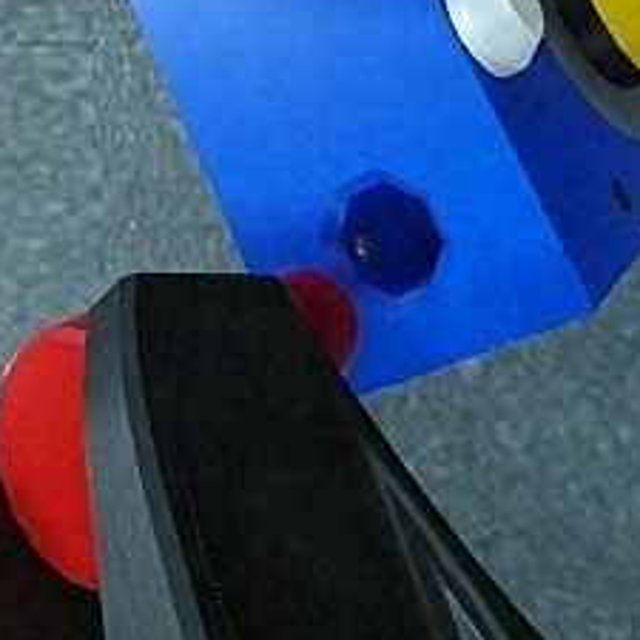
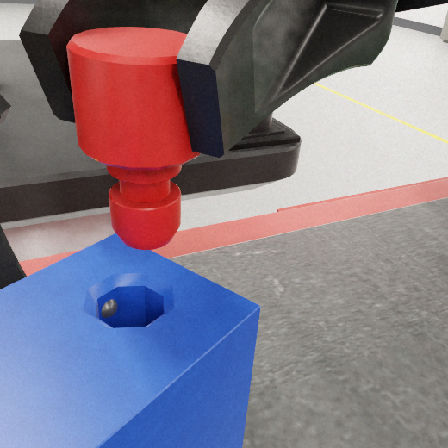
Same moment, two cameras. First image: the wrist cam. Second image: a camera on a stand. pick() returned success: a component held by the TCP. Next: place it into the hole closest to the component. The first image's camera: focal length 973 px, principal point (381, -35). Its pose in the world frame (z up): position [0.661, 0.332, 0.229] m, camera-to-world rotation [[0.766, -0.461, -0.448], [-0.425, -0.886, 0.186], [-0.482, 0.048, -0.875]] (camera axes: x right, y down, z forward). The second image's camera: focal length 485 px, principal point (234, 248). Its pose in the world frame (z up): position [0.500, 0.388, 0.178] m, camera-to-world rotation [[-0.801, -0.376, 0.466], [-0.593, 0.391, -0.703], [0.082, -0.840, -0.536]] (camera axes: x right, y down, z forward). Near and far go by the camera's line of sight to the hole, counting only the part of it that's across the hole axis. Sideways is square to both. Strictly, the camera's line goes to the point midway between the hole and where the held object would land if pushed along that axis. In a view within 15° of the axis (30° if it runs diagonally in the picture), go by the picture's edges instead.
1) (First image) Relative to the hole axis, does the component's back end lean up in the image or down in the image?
Up
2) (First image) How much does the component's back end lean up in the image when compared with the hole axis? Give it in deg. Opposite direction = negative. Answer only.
2
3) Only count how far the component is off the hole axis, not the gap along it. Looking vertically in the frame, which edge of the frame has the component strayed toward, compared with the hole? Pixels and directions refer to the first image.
The bottom edge
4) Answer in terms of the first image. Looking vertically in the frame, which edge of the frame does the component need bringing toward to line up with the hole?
The top edge
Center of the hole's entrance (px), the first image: (383, 243)
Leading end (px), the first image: (322, 316)
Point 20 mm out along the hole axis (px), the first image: (312, 287)
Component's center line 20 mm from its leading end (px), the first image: (229, 370)
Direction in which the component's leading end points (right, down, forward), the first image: [0.51, -0.02, 0.86]
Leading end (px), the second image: (146, 236)
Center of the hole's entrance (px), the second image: (129, 298)
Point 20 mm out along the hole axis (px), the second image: (126, 231)
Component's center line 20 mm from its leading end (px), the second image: (144, 158)
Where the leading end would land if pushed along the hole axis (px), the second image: (147, 294)
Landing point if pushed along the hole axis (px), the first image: (384, 274)
